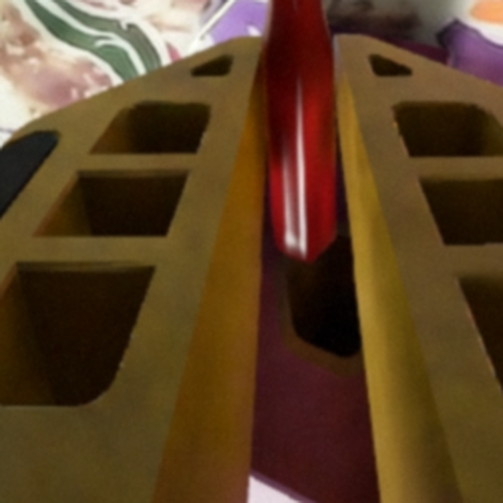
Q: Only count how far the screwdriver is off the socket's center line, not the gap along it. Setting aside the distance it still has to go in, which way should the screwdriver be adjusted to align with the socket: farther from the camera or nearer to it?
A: Nearer
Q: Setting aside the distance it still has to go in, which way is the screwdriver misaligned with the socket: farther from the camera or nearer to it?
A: Farther
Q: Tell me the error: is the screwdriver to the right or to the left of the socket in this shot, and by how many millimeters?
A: To the left, 4 millimeters
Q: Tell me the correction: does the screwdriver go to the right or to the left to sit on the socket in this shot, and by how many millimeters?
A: To the right, 4 millimeters
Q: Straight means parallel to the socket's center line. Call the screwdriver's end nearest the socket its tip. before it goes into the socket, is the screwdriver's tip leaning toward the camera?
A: yes
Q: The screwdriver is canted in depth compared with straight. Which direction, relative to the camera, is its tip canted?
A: Toward the camera
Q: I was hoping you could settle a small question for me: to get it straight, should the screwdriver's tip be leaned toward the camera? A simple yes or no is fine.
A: No
